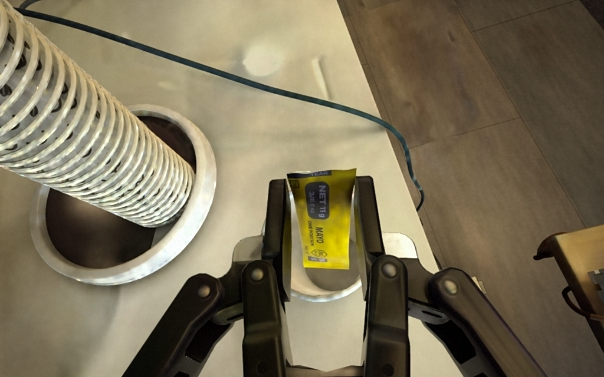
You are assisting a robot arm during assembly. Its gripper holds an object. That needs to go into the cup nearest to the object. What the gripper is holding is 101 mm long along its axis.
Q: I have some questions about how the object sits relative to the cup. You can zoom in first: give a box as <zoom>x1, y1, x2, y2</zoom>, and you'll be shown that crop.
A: <zoom>190, 47, 520, 377</zoom>
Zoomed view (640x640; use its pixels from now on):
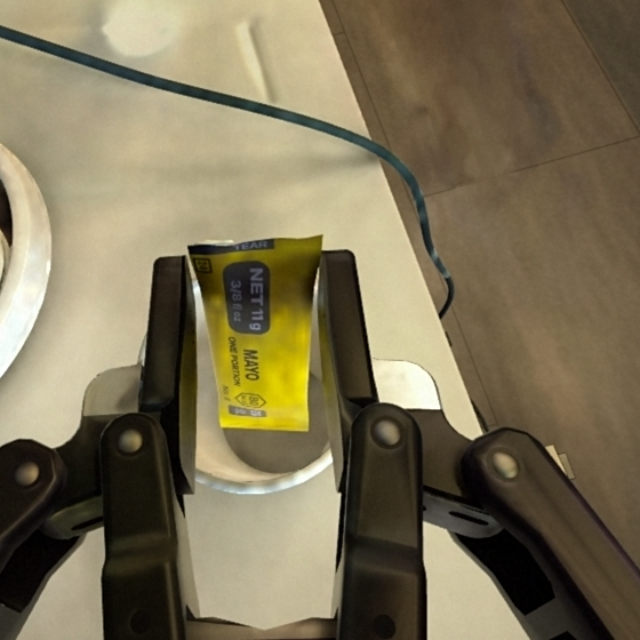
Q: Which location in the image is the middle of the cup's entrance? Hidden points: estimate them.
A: [249, 368]
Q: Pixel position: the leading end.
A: [264, 428]
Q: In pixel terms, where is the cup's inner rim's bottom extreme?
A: [251, 483]
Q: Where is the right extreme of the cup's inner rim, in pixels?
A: [360, 364]
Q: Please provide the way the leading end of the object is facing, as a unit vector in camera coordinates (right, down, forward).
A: [0.08, 0.60, 0.80]
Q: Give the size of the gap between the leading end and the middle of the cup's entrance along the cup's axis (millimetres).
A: 18 mm
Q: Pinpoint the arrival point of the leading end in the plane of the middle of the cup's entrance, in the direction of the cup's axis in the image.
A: [269, 436]
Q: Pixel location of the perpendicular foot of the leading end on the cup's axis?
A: [242, 356]
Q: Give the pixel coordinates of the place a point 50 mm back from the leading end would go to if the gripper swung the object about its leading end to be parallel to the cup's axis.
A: [242, 400]
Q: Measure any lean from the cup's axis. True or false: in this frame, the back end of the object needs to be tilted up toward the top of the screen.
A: False
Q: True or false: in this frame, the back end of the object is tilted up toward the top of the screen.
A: True
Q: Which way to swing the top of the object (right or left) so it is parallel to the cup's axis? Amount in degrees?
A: Left, 6°
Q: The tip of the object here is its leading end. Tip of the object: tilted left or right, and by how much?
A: Left by 6°
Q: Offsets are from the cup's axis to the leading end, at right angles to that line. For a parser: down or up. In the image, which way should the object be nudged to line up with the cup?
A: up
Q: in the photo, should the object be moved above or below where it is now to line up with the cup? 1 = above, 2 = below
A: 1
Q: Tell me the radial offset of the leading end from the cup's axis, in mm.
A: 26 mm
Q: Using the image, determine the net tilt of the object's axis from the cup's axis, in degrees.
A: 16°
